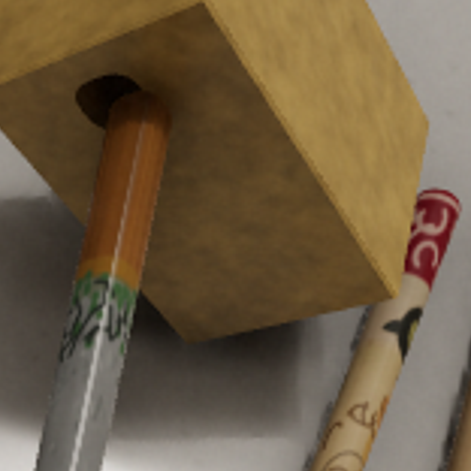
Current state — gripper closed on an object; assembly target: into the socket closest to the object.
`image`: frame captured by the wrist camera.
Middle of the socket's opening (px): [112, 102]
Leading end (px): [142, 109]
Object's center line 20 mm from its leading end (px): [109, 267]
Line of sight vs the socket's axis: 51 degrees

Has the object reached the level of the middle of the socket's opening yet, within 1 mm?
Yes
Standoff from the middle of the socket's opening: 0.5 mm
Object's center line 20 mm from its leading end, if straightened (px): [108, 265]

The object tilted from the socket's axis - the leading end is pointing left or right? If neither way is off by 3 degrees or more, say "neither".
neither

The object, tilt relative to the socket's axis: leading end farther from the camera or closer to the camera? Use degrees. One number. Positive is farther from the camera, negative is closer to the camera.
-1
